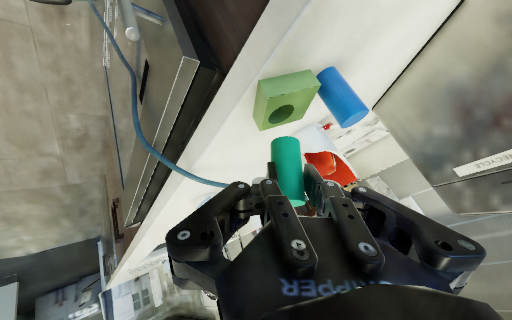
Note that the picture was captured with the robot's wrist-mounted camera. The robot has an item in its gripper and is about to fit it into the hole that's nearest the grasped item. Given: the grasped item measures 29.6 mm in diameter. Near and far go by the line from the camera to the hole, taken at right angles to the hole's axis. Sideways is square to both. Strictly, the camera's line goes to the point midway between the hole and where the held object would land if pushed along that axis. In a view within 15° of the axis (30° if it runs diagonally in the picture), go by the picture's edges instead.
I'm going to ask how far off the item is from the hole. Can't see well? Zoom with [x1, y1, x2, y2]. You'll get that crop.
[210, 50, 380, 220]
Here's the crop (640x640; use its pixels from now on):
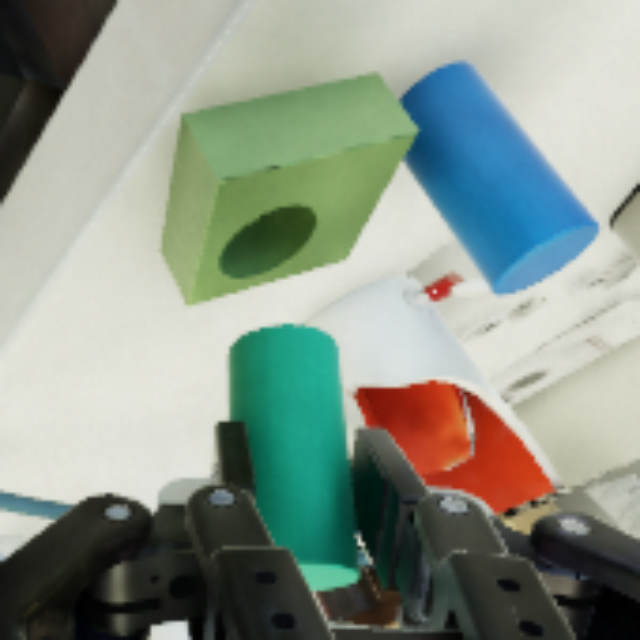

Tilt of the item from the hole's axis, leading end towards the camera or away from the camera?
Away

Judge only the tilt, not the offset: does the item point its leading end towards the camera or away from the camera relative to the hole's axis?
Away

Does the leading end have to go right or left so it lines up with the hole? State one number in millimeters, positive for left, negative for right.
-10.8

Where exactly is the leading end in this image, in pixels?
(282, 352)

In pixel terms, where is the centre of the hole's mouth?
(268, 243)

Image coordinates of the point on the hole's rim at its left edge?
(221, 271)

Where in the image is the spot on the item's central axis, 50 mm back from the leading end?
(292, 534)

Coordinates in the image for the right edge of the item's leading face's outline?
(337, 341)

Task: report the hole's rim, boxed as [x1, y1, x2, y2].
[219, 205, 316, 278]

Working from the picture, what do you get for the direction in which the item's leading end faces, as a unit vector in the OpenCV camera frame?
[0.02, -0.90, 0.43]

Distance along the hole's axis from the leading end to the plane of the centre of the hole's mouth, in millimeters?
32.0 mm

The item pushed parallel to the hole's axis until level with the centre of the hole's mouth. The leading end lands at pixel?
(232, 260)
